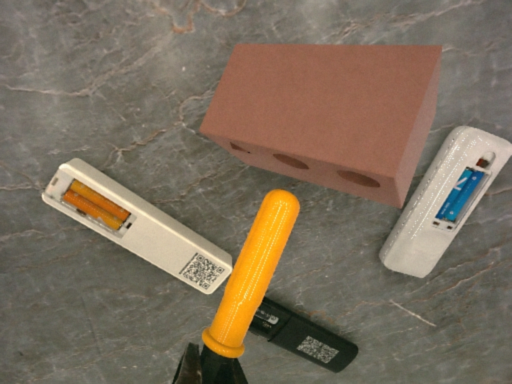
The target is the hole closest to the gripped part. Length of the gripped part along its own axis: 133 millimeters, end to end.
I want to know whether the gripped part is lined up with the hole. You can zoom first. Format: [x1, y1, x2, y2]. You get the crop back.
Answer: [170, 110, 370, 310]
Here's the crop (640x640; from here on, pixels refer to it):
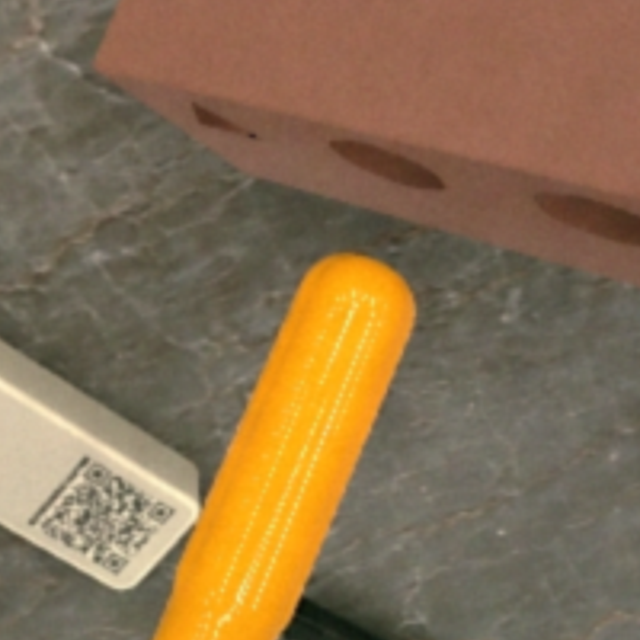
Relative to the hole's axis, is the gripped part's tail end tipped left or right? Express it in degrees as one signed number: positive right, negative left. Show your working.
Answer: Leading end at (375, 261)
50 mm back along its center line: (233, 592)
If it were straight, that would be at (243, 595)
The difference has a component of 10.2 px left
At about 7.29 px/mm, that's 10.2 / 7.29 = 1.4 mm
Its tail end leans asin(1.4 / 50) = 2° that way, so its leading end points right
So: -2
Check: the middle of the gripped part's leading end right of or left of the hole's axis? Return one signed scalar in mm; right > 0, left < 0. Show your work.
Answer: Leading end at (375, 261), hole at (386, 165)
Gap along the axis ≈ 14.0 mm
Pushed straight in, it lands at (410, 171)
Its miss has a component of 24.3 px right
Scale that way ≈ 6.91 px/mm
Offset = 24.3 / 6.91 = 3.5 mm
So: 3.5
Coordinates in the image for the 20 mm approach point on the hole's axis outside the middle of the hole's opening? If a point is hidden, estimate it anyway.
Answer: (336, 292)
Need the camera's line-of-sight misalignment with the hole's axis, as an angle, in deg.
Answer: 77°
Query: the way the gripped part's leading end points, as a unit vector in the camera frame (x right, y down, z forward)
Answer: [0.40, -0.91, 0.10]
